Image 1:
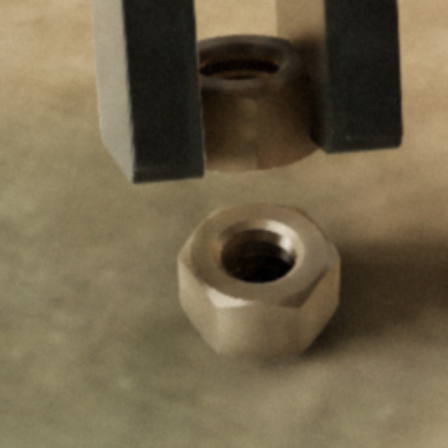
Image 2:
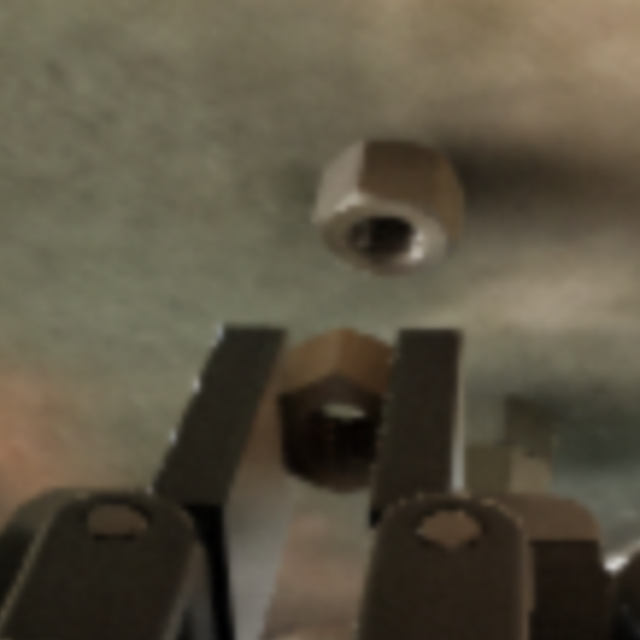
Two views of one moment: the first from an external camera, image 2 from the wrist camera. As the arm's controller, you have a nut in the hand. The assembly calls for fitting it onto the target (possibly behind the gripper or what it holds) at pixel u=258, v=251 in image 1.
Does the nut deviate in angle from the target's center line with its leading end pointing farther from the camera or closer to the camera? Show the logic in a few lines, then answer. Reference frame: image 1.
Leading end at x=241, y=143
10 mm back along its center line: x=238, y=49
If it were straight, that would be at x=240, y=69
The difference has a component of 25.3 px farther from the camera
At about 7.16 px/mm, that's 25.3 / 7.16 = 3.5 mm
Its tail end leans asin(3.5 / 10) = 20° that way, so its leading end points closer to the camera
Answer: Closer
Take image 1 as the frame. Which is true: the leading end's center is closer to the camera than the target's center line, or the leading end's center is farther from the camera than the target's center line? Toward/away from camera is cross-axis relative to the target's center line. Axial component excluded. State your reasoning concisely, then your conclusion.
Image 1: leading end at x=241, y=143, target at x=258, y=251
Image 2: leading end at x=347, y=385, target at x=385, y=240
Let g be the gap along the axis, d the offset away from image 1's camera, and s the offset to the right in image 1
s ≈ -1.6 mm
In image 1 it looks 10.5 mm out along the axis: 0.67 g + 0.74 d = 10.5
In image 2 it looks 15.6 mm out along the axis: 0.81 g - 0.59 d + 0.02 s = 15.6
Solving: g = 17.9 mm, d = -2.0 mm
Answer: Closer
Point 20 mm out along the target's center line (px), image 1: x=257, y=113
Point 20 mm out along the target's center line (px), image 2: x=361, y=396
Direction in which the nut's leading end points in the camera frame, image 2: [0.06, -0.45, 0.89]
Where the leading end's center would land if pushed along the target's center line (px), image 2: x=369, y=248
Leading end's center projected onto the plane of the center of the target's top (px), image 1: x=242, y=265
